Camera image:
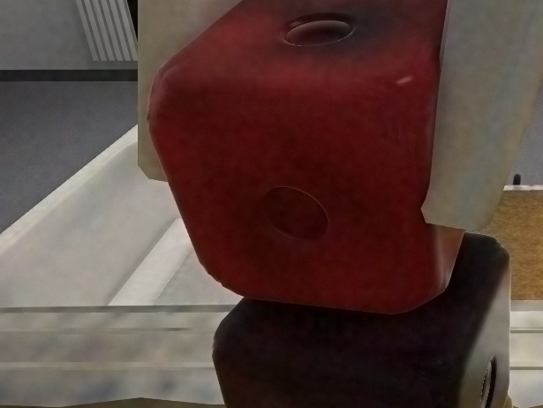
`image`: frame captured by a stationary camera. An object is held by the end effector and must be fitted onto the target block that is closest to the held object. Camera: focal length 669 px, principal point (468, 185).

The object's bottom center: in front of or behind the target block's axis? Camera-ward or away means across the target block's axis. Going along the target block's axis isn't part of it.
behind
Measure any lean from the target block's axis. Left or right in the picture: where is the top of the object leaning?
Left
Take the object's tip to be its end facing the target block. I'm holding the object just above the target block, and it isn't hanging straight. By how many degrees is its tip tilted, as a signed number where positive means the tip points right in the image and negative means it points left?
4°
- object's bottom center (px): (358, 234)
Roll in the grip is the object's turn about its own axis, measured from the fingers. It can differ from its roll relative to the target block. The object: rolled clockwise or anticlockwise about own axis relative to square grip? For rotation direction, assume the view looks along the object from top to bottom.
anticlockwise
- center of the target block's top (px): (372, 276)
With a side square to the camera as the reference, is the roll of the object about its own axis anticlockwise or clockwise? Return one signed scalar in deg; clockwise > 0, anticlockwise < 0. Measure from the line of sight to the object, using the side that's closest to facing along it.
26
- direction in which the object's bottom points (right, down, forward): [0.05, 0.81, 0.59]
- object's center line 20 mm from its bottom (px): (336, 120)
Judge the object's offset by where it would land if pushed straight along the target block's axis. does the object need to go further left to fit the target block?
no
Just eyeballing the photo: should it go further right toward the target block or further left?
It should go further right.
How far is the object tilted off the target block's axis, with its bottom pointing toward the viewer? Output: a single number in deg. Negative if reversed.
-6
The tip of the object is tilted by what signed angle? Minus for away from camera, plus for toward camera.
-6°
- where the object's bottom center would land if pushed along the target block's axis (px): (361, 258)
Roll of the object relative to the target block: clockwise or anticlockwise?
anticlockwise
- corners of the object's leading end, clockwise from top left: (300, 167), (482, 179), (438, 326), (208, 301)
